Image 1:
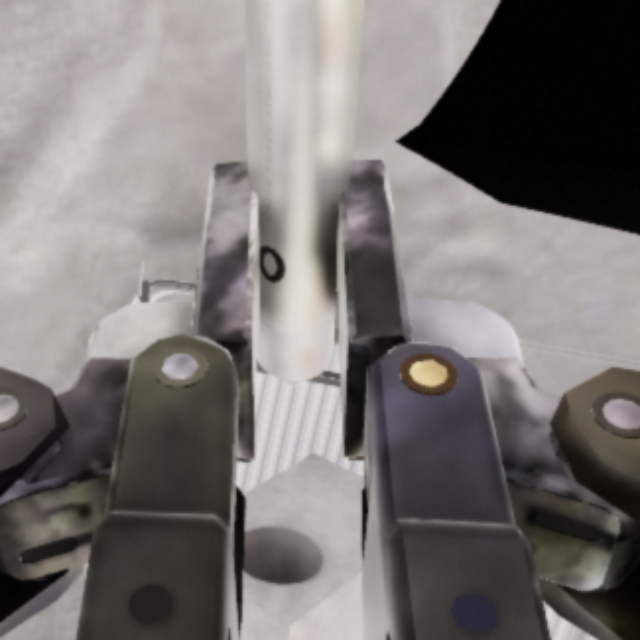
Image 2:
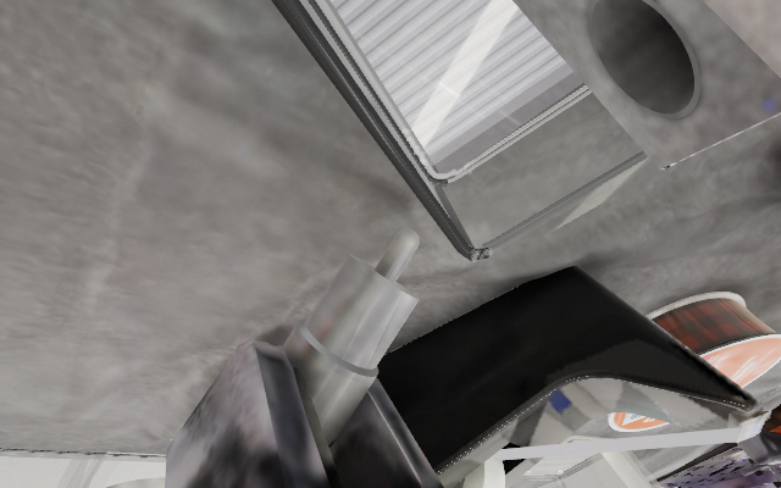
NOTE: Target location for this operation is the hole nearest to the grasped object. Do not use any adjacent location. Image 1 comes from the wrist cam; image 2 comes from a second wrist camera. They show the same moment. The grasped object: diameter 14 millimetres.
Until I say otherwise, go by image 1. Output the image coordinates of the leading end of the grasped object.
(293, 381)

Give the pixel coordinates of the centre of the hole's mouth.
(277, 554)

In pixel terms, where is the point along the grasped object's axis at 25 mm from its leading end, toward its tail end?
(296, 280)

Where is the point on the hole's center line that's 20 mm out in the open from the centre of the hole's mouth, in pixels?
(287, 458)

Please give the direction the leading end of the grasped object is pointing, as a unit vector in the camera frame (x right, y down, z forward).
[0.07, 0.68, 0.73]

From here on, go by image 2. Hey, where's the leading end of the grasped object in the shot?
(414, 230)

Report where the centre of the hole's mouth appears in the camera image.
(636, 57)

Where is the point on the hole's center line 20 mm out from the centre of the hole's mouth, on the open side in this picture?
(497, 161)

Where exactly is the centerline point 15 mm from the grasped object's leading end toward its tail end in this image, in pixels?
(359, 315)

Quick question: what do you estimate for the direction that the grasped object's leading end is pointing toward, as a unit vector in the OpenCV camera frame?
[0.54, -0.84, 0.03]

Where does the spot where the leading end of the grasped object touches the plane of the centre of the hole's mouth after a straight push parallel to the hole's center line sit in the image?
(641, 62)

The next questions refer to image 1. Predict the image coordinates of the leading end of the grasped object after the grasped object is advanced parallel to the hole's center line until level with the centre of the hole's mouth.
(274, 556)

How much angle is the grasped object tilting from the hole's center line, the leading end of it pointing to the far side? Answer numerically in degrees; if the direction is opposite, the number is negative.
27

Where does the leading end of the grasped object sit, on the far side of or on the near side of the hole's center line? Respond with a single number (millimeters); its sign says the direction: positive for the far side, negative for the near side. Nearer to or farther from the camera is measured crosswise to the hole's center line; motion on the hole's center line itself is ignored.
-0.6

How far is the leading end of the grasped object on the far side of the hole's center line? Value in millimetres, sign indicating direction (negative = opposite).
-0.6

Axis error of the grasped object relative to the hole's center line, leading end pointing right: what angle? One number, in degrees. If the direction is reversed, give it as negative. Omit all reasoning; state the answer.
3
